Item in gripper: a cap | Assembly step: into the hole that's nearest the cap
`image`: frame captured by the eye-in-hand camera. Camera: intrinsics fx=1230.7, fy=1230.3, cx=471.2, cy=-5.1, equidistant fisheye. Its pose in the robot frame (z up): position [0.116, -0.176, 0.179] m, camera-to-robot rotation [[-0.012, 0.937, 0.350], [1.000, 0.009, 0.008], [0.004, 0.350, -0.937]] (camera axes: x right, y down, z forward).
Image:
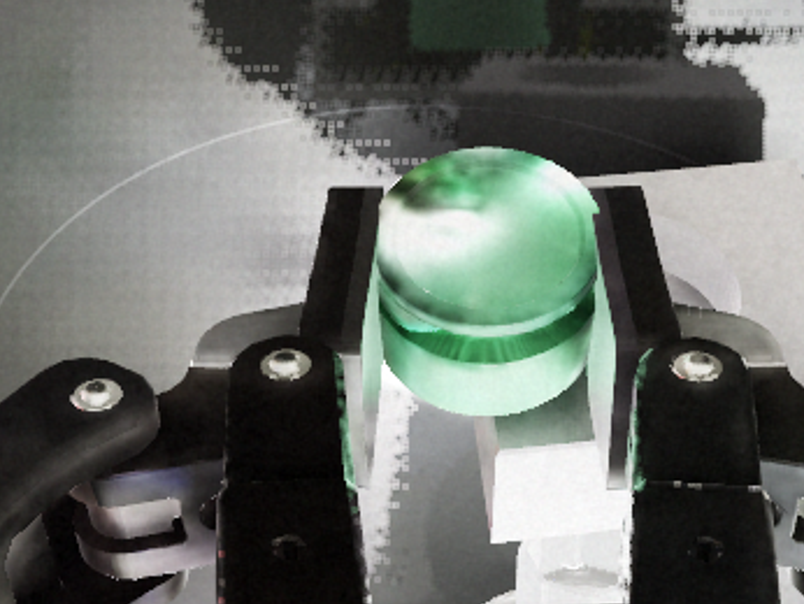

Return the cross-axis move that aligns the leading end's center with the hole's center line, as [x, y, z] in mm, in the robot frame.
[-2.6, 21.8, -9.4]
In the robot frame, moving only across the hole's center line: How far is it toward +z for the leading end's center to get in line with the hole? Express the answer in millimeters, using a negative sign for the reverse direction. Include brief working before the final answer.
Move to the right ≈ 20.3 mm, along [0.04, 0.99, 0.13]
Move further from the camera ≈ 12.5 mm, along [-0.27, 0.13, -0.95]
z: 20.3 × 0.13 + 12.5 × -0.95 = -9.2 mm
So: -9.2
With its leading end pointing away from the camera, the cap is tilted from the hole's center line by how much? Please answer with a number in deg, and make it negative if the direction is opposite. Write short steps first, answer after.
Leading end at (486, 322)
10 mm back along its center line: (486, 278)
If it were straight, that would be at (487, 275)
The difference has a component of 3.3 px nearer to the camera
At about 5.75 px/mm, that's 3.3 / 5.75 = 0.6 mm
Its tail end leans asin(0.6 / 10) = 3° that way, so its leading end points further from the camera
So: 3
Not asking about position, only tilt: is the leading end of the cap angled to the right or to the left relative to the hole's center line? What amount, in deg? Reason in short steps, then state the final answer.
Leading end at (486, 322)
10 mm back along its center line: (486, 278)
If it were straight, that would be at (487, 275)
The difference has a component of 1.0 px to the left
At about 7.62 px/mm, that's 1.0 / 7.62 = 0.1 mm
Its tail end leans asin(0.1 / 10) = 1° that way, so its leading end points to the right
So: 1° right
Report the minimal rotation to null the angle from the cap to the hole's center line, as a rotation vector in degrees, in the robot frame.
[0, -3, -1]
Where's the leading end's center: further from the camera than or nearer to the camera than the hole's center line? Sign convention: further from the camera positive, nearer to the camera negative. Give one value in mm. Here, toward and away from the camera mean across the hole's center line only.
-12.5
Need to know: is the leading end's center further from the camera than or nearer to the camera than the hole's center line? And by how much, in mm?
12.5 mm nearer
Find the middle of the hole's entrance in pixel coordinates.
(633, 289)
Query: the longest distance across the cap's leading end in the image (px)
222
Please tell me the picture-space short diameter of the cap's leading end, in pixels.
179
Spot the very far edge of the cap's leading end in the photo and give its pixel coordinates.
(498, 237)
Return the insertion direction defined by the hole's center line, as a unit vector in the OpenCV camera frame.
[-0.01, 0.81, 0.59]
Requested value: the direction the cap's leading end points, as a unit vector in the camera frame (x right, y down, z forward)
[0.01, 0.77, 0.63]
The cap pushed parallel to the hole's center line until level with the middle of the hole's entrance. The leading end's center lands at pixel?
(485, 342)
